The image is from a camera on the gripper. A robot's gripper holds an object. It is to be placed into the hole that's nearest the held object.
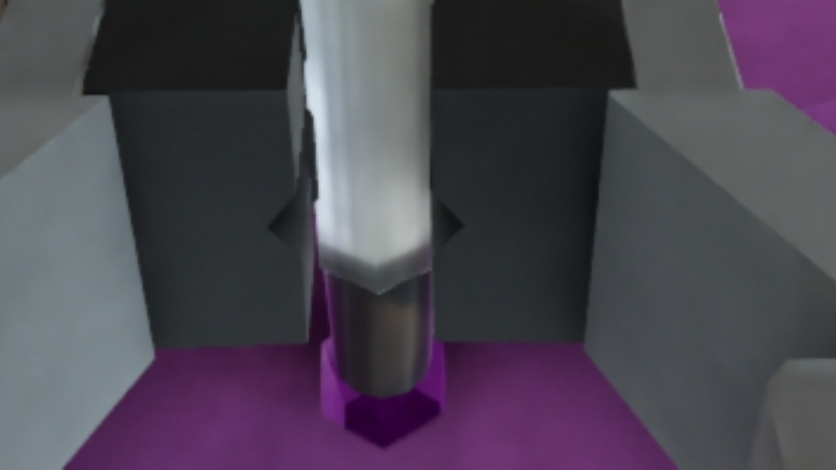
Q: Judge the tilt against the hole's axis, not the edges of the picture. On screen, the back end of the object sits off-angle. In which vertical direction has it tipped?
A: Up
